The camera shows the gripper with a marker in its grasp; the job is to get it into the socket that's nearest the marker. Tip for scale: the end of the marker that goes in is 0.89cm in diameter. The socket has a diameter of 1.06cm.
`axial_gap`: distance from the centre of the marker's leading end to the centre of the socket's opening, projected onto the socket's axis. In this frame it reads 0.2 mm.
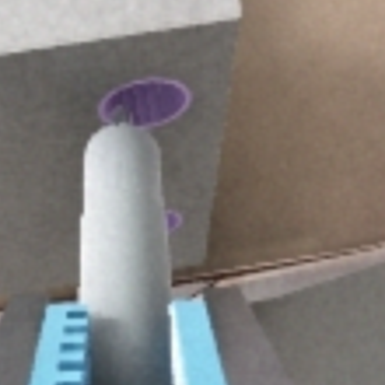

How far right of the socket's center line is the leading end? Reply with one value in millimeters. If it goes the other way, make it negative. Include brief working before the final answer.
Leading end at (121, 111), socket at (144, 105)
Gap along the axis ≈ 0.2 mm
Pushed straight in, it lands at (121, 109)
Its miss has a component of 23.9 px left
Scale that way ≈ 7.85 px/mm
Offset = 23.9 / 7.85 = 3.0 mm
Answer: -3.0

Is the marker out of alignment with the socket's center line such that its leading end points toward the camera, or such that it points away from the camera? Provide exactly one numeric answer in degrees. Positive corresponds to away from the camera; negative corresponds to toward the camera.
+28
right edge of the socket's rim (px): (186, 97)
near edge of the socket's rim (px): (141, 82)
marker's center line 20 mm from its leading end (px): (124, 211)
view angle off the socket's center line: 61 degrees
